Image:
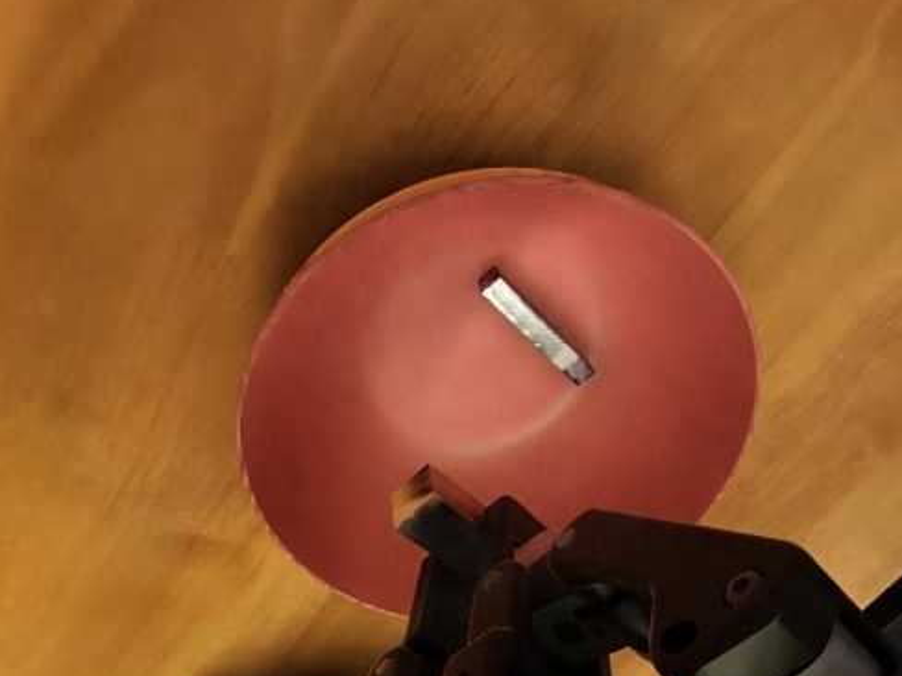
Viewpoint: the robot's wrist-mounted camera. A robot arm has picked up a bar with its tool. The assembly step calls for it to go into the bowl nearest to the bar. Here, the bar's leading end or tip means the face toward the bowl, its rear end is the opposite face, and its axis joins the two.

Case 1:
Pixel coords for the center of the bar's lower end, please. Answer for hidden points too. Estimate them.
(490, 539)

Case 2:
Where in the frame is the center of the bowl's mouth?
(507, 439)

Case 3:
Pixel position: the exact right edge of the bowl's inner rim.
(757, 363)

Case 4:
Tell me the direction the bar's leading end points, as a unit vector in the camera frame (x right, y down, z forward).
[-0.13, -0.53, 0.84]

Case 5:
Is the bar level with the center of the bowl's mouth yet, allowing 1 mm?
No

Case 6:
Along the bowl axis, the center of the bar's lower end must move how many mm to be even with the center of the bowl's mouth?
59 mm

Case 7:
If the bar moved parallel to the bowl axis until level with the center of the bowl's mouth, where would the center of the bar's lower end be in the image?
(456, 412)

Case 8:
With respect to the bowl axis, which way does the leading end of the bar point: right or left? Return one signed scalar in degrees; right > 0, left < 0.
1

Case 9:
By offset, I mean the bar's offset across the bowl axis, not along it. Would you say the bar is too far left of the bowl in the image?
Yes

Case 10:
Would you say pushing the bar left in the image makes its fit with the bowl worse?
Yes

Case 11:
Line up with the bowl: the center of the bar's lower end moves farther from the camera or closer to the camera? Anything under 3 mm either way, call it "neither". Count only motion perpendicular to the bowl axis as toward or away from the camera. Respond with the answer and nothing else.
Farther

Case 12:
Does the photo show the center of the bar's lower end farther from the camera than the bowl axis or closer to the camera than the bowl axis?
Closer

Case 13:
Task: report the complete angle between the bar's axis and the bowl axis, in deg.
1
